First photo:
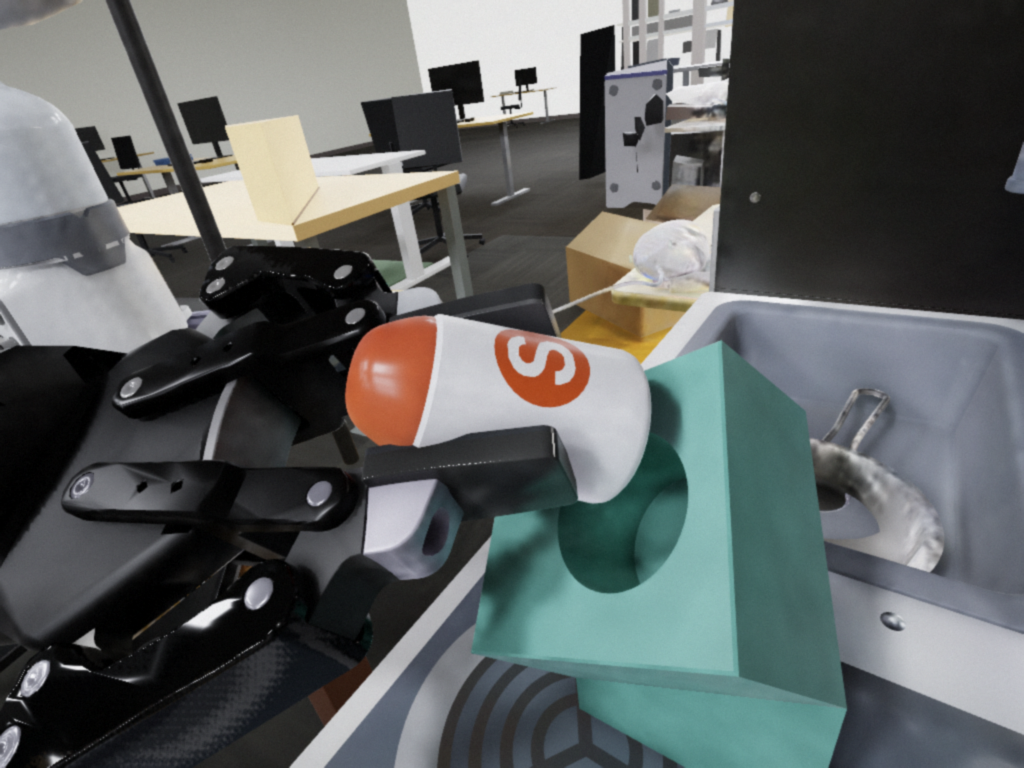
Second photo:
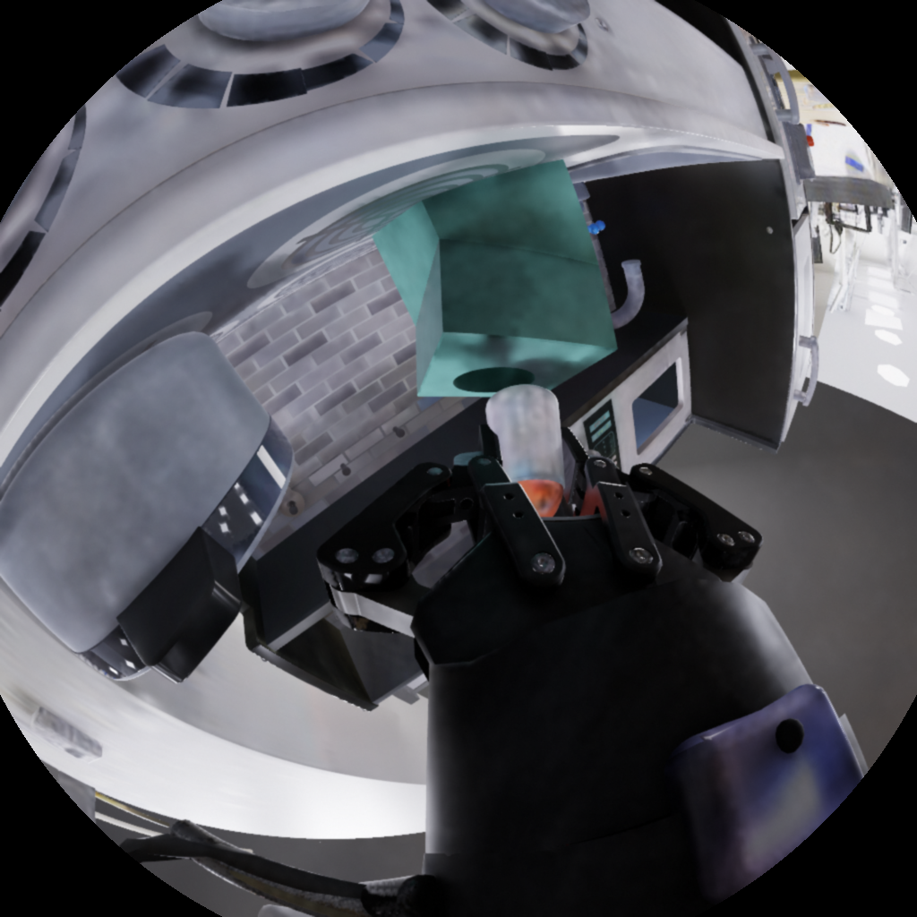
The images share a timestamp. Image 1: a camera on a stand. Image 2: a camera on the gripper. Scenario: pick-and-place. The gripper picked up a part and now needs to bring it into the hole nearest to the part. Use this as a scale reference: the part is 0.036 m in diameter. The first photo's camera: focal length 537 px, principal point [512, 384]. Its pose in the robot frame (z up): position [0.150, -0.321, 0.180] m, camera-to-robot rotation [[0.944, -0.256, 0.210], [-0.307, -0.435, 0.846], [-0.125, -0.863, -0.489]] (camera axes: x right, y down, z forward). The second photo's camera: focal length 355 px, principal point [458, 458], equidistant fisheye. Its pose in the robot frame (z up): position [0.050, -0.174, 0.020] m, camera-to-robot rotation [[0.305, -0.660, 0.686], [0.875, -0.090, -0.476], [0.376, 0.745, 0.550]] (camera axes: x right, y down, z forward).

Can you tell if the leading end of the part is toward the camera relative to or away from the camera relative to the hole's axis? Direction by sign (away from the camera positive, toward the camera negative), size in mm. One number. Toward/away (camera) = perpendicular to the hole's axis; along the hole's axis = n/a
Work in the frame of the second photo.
10.7
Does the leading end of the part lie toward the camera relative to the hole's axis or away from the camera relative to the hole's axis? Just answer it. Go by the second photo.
Away
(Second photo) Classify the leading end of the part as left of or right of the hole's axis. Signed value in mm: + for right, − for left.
12.4
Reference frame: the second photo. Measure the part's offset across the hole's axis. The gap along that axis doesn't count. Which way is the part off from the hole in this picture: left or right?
right
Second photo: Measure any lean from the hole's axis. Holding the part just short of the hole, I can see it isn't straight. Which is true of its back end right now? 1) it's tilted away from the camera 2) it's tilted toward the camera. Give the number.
2
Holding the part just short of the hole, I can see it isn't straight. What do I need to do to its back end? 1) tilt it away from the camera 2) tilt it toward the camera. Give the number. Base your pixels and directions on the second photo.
1
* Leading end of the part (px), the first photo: [610, 426]
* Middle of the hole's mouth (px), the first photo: [616, 506]
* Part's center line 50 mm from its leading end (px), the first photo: [398, 382]
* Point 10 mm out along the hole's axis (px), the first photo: [587, 492]
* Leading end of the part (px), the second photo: [521, 404]
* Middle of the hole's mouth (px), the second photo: [494, 381]
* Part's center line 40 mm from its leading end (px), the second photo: [528, 479]
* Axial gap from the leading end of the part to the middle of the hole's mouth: 9.5 mm
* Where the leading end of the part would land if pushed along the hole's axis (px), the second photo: [520, 385]
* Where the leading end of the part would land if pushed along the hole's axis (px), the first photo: [636, 442]
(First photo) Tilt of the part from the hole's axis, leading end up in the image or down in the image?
Up
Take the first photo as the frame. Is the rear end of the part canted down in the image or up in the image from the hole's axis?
Down
